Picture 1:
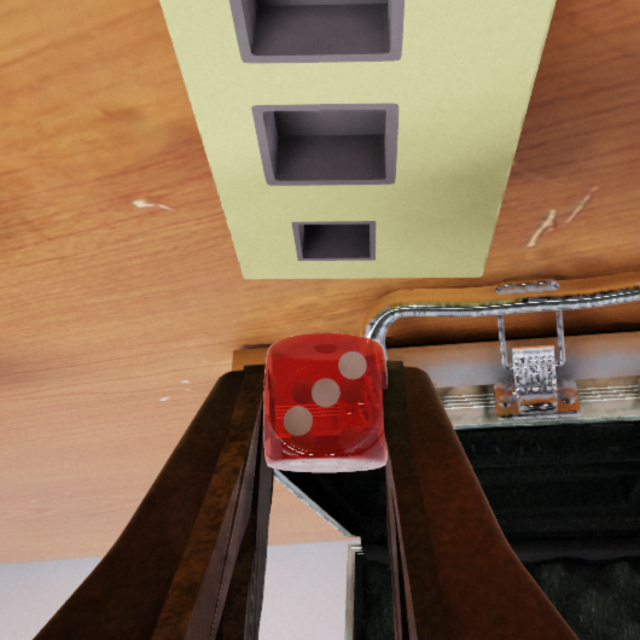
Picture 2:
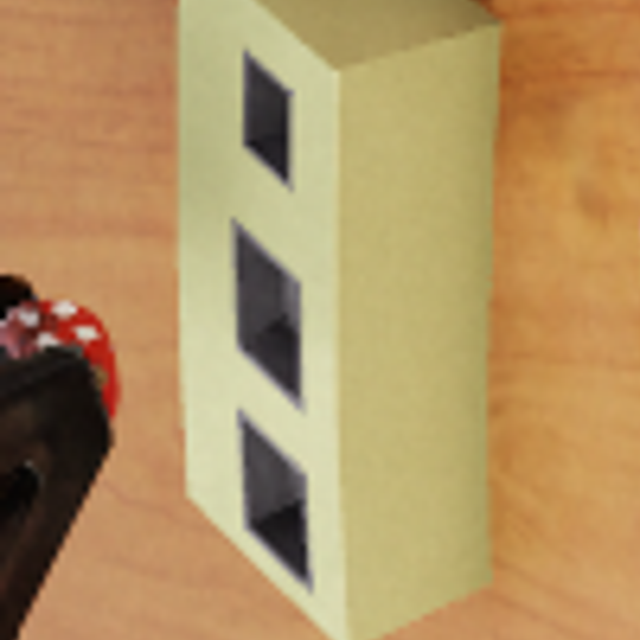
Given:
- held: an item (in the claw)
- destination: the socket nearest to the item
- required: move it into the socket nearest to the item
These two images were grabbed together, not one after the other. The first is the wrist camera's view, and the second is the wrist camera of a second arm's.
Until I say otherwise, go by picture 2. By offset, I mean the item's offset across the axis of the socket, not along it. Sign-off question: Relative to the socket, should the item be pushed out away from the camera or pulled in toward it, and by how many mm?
Out away from the camera, 0.9 mm
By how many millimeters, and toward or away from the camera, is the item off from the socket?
0.9 mm toward the camera.
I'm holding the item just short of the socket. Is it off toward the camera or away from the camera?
It's off toward the camera.
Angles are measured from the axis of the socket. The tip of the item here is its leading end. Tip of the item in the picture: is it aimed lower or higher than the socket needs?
lower
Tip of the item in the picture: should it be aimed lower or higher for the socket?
higher
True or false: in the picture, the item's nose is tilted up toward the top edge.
False
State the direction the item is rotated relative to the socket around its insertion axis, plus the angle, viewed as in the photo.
clockwise, 2°
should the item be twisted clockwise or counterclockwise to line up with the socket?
counterclockwise
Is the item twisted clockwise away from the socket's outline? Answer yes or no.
Yes
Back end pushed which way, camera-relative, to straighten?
Away from the camera.
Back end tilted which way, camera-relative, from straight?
Toward the camera.
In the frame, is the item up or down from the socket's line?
It's up from the line in the frame.
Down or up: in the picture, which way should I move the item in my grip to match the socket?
down
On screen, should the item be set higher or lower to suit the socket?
lower
